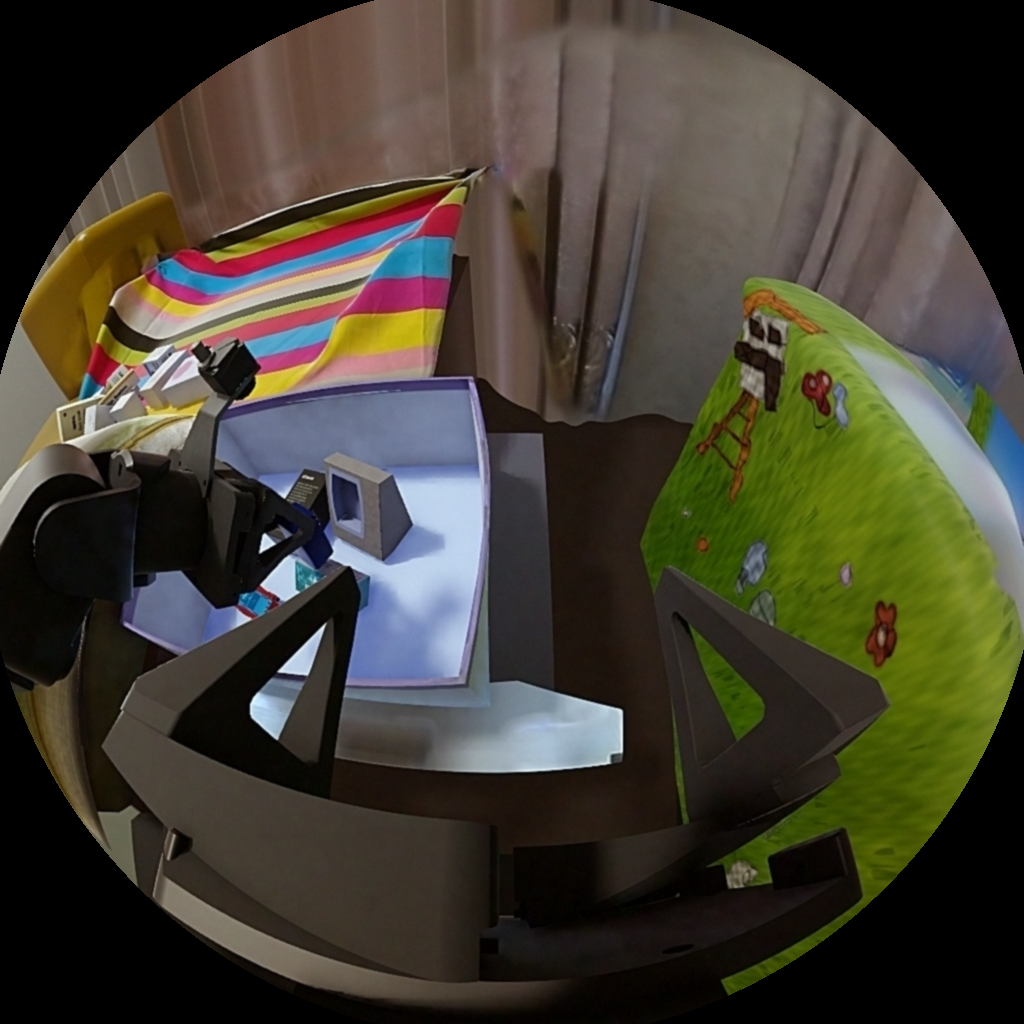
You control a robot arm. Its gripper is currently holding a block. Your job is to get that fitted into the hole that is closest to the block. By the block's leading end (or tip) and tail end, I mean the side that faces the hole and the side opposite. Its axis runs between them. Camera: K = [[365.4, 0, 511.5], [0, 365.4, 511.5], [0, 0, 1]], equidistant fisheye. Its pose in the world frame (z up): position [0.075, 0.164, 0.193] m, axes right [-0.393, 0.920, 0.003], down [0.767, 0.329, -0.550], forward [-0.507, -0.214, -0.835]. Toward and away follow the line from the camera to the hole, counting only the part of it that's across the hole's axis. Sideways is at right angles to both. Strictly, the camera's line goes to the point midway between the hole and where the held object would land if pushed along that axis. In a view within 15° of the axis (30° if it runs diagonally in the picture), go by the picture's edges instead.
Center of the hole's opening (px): (346, 504)
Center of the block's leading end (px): (315, 526)
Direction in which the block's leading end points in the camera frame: [0.46, -0.66, 0.60]
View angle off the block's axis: 75.5°
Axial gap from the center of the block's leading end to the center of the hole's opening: 41.9 mm
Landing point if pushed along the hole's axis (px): (347, 502)
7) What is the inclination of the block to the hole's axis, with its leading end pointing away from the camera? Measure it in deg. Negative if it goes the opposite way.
-14.0
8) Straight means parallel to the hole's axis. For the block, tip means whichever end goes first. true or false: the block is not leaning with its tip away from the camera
true
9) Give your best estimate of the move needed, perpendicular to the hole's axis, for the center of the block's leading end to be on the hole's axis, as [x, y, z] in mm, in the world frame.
[0.9, -2.5, -2.1]
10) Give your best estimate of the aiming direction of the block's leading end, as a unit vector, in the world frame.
[-0.99, 0.07, -0.13]
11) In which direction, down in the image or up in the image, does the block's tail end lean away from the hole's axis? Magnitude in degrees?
8.5° down
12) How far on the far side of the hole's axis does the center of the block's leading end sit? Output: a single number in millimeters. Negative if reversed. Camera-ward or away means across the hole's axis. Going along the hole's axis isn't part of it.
-3.4
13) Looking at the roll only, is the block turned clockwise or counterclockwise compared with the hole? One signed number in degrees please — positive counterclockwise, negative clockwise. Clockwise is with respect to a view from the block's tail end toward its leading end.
1.7
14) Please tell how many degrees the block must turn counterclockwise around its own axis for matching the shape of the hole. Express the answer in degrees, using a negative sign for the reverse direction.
-1.7
